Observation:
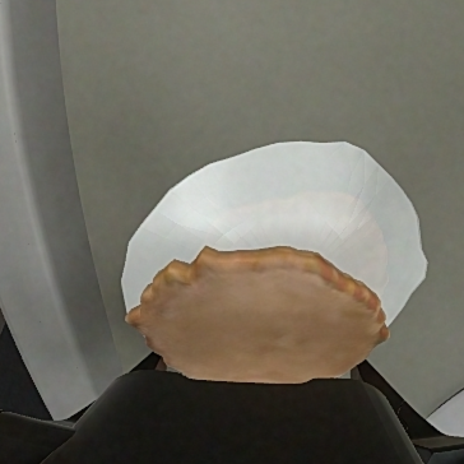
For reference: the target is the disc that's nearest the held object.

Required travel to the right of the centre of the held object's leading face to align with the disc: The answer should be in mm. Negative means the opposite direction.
16
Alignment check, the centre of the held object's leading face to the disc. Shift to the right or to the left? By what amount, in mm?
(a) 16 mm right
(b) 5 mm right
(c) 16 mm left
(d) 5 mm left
a
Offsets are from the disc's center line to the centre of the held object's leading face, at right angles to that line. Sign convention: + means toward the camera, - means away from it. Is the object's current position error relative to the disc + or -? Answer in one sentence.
The error is +.
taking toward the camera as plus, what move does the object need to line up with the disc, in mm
-7 mm
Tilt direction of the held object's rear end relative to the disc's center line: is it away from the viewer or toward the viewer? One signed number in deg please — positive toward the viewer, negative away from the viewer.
-13
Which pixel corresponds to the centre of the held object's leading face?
(258, 328)
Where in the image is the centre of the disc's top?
(287, 294)
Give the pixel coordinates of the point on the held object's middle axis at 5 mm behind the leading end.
(257, 339)
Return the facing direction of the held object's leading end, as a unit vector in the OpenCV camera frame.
[0.07, -0.67, 0.74]
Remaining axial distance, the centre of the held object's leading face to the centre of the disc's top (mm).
21 mm
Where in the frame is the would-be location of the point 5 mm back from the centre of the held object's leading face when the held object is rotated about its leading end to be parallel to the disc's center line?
(260, 337)
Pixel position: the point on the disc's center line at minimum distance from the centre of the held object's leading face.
(301, 326)
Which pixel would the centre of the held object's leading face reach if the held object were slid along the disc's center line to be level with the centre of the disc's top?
(248, 295)
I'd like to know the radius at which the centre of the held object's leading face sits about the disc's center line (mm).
17 mm
